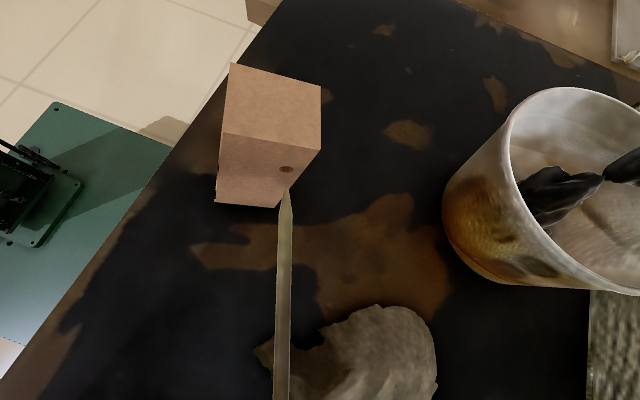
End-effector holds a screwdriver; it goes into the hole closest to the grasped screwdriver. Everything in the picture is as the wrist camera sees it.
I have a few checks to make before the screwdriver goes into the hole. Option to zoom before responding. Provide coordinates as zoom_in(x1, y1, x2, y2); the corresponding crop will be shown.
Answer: zoom_in(240, 120, 360, 240)
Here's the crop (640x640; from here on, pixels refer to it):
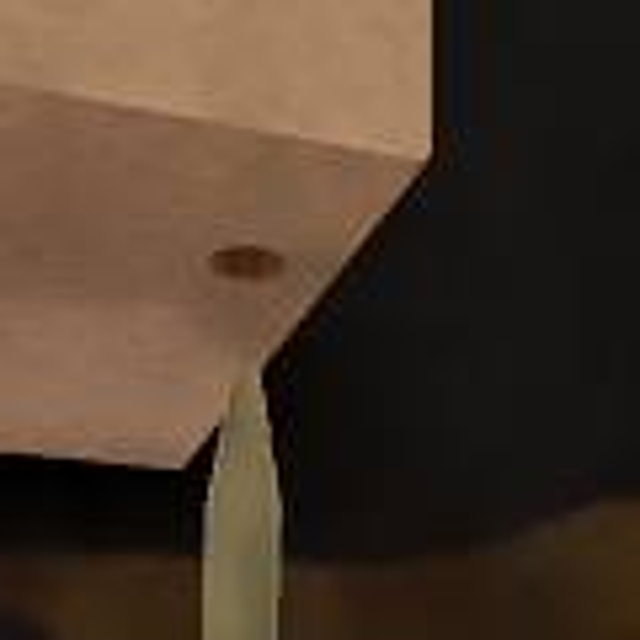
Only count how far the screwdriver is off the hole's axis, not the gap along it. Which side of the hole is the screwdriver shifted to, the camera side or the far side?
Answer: The camera side, 5 mm.
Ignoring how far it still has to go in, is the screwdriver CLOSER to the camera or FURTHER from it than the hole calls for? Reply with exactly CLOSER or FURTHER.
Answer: CLOSER
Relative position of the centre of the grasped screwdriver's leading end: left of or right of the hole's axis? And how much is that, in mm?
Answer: 0 mm
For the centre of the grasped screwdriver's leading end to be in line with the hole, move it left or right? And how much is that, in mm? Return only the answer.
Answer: 0 mm
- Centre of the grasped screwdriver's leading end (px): [246, 366]
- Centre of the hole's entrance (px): [248, 263]
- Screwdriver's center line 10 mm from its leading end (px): [244, 479]
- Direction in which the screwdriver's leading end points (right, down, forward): [-0.02, -0.96, 0.28]
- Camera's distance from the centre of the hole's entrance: 13.8 cm
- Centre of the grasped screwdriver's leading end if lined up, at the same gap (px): [243, 385]
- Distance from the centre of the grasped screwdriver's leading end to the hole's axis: 5 mm
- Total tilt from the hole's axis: 2 deg
